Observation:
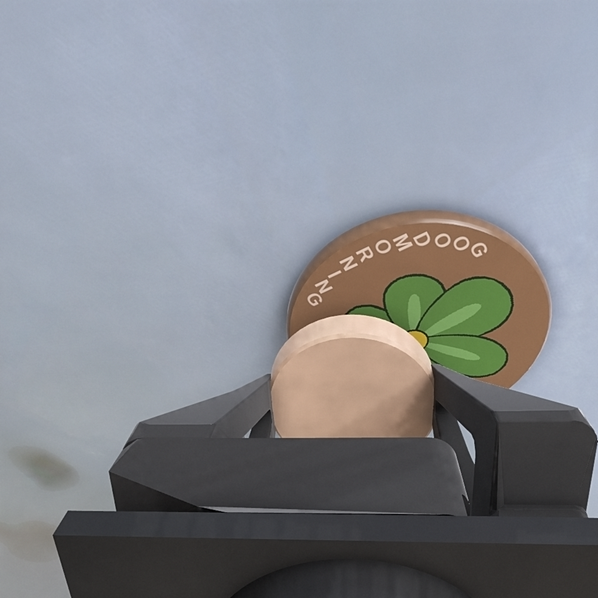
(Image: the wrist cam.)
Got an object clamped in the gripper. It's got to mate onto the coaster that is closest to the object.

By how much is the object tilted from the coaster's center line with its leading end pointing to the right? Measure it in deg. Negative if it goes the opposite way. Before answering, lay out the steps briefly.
Leading end at [351, 382]
10 mm back along its center line: [351, 400]
If it were straight, that would be at [352, 403]
The difference has a component of 0.1 px to the left
At about 2.96 px/mm, that's 0.1 / 2.96 = 0.0 mm
Its tail end leans asin(0.0 / 10) = 0° that way
So: 0
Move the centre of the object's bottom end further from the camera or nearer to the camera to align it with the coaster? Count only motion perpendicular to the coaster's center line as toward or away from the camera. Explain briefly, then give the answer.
Leading end at [351, 382], coaster at [416, 335]
Gap along the axis ≈ 20.5 mm
Pushed straight on, it lands at [349, 344]
Its miss has a component of 2.1 px further from the camera
Scale that way ≈ 2.02 px/mm
Offset = 2.1 / 2.02 = 1.0 mm
So: Nearer
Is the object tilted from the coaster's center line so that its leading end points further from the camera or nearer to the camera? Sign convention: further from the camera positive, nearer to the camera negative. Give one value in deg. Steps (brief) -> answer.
If it were straight, the object would be seen about 44° from end-on
It's seen about 36° from end-on
Its tail end leans 44 - 36 = 8° nearer to the camera, so its leading end points further from the camera
So: 8
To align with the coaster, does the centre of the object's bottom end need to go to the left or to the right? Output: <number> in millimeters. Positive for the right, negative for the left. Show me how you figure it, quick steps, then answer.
Leading end at [351, 382], coaster at [416, 335]
Gap along the axis ≈ 20.5 mm
Pushed straight on, it lands at [349, 344]
Its miss has a component of 67.2 px to the left
Scale that way ≈ 2.67 px/mm
Offset = 67.2 / 2.67 = 25.2 mm
So: 25.2
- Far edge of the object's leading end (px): [361, 444]
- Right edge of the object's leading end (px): [433, 374]
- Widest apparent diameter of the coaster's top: 266 px
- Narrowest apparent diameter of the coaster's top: 201 px
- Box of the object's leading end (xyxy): [271, 312, 433, 444]
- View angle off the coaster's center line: 40°
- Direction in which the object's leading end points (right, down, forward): [0.07, -0.47, 0.88]
